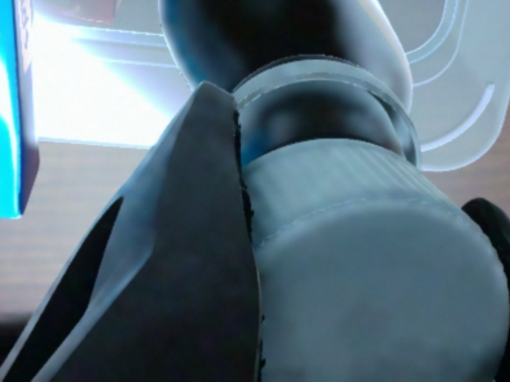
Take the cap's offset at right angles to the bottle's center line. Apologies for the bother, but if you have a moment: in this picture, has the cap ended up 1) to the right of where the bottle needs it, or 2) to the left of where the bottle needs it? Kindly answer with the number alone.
2
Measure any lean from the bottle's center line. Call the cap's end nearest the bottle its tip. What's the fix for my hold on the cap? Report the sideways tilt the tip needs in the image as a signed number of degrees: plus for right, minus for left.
13°
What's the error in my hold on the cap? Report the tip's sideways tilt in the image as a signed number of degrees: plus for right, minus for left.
-13°
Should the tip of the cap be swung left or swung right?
It should be swung right.
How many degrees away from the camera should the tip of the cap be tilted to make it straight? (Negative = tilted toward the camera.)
-6°
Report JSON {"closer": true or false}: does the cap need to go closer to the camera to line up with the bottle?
{"closer": false}
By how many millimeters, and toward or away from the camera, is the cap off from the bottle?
6.8 mm toward the camera.
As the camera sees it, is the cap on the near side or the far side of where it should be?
the near side
